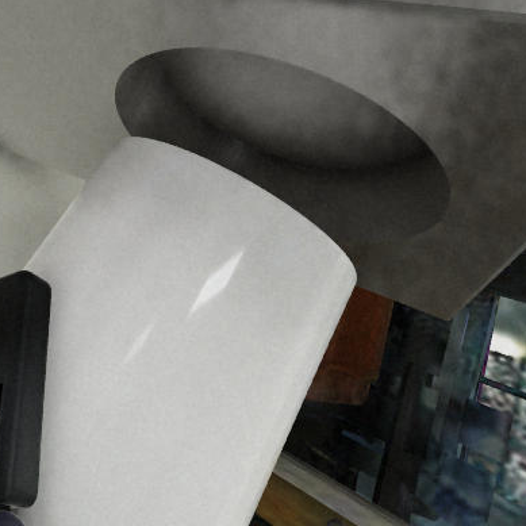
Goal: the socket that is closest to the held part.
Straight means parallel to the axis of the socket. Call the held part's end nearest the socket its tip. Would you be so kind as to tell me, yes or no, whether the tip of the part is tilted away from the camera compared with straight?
No

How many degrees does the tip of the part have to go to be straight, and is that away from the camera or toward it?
7°, away from the camera

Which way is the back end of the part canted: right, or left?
It's canted left.

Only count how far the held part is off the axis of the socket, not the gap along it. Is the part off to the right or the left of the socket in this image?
The left

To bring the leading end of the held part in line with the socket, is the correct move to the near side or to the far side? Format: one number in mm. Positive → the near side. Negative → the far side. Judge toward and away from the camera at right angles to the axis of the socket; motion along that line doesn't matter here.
20.6

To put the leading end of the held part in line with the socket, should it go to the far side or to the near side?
Near side

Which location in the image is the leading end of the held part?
(223, 209)

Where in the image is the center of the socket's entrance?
(254, 158)

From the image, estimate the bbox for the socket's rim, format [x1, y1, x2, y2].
[114, 47, 450, 242]

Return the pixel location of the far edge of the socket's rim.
(230, 209)

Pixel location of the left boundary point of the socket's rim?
(114, 100)

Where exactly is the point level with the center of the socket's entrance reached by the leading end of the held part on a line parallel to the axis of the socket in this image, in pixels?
(233, 188)
